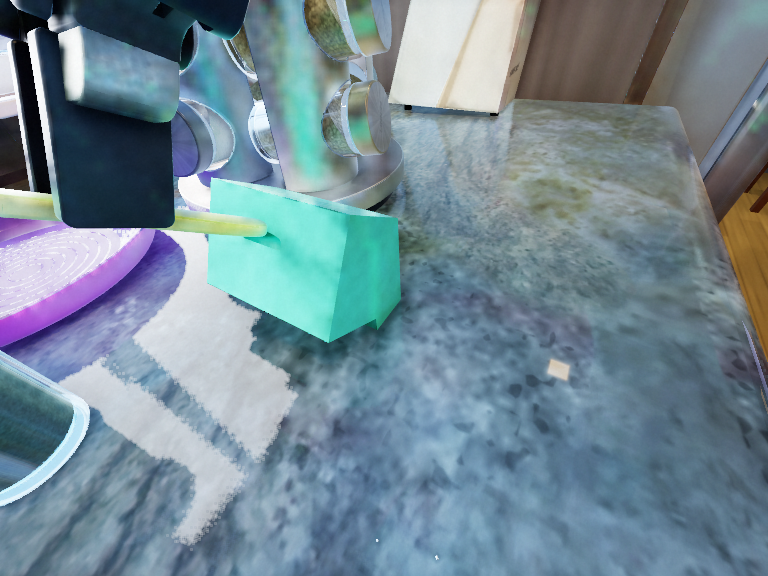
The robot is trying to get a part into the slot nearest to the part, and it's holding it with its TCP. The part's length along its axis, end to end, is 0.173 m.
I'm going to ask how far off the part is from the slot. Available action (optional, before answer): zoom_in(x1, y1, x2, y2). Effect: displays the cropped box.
zoom_in(0, 40, 420, 460)
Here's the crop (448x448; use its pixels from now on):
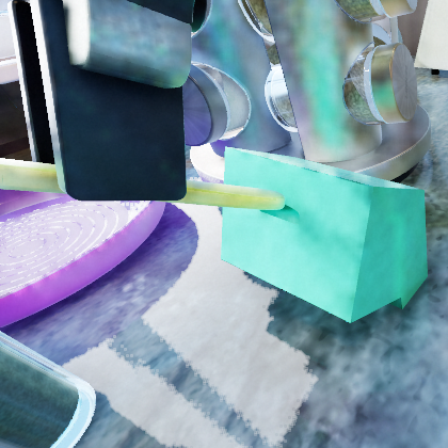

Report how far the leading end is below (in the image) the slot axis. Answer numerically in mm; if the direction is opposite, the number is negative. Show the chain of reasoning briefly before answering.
Leading end at (278,198), slot at (278,209)
Gap along the axis ≈ 2.9 mm
Pushed straight in, it lands at (284,198)
Its miss has a component of 11.4 px toward the top of the picture
Scale that way ≈ 2.61 px/mm
Offset = 11.4 / 2.61 = 4.4 mm
=> -4.4

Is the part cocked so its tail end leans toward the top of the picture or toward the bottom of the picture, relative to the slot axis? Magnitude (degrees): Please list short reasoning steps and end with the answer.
Leading end at (278,198)
50 mm back along its center line: (108,183)
If it were straight, that would be at (112,196)
The difference has a component of 14.0 px toward the top of the picture
At about 4.22 px/mm, that's 14.0 / 4.22 = 3.3 mm
Its tail end leans asin(3.3 / 50) = 4° that way, so its leading end points toward the bottom of the picture
=> 4° up

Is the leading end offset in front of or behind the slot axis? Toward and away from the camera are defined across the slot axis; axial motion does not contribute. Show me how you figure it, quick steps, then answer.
Leading end at (278,198), slot at (278,209)
Gap along the axis ≈ 2.9 mm
Pushed straight in, it lands at (284,198)
Its miss has a component of 7.2 px toward the viewer
Scale that way ≈ 1.79 px/mm
Offset = 7.2 / 1.79 = 4.0 mm
=> in front

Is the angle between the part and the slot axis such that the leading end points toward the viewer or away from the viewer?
toward

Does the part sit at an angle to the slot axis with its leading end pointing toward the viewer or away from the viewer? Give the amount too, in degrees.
2° toward
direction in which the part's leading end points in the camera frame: [0.50, -0.10, 0.86]
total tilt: 4°
